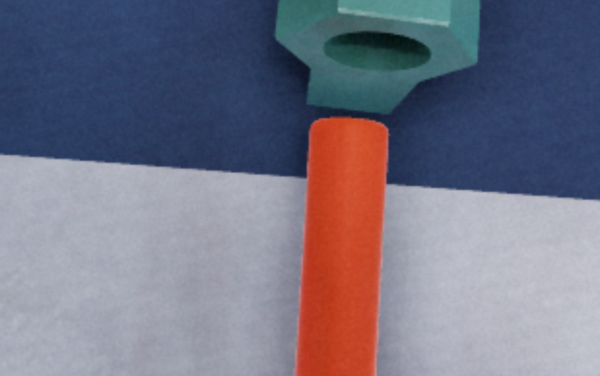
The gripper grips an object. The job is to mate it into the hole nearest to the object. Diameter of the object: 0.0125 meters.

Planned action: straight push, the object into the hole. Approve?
No. Swing the object's back end 5° towards the camera, pivoting on its leading end. Shift the object 3.4 mm right and 5.3 mm towards the camera. Then slide it straight in.
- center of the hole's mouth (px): (376, 52)
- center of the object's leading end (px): (349, 124)
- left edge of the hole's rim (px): (322, 48)
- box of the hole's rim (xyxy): [322, 31, 431, 70]
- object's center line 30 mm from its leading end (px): (338, 315)
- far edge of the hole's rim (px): (374, 70)
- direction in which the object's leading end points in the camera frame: [0.06, -0.98, 0.17]
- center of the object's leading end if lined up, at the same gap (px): (371, 116)
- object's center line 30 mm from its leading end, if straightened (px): (333, 314)
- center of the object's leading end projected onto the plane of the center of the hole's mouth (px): (354, 62)
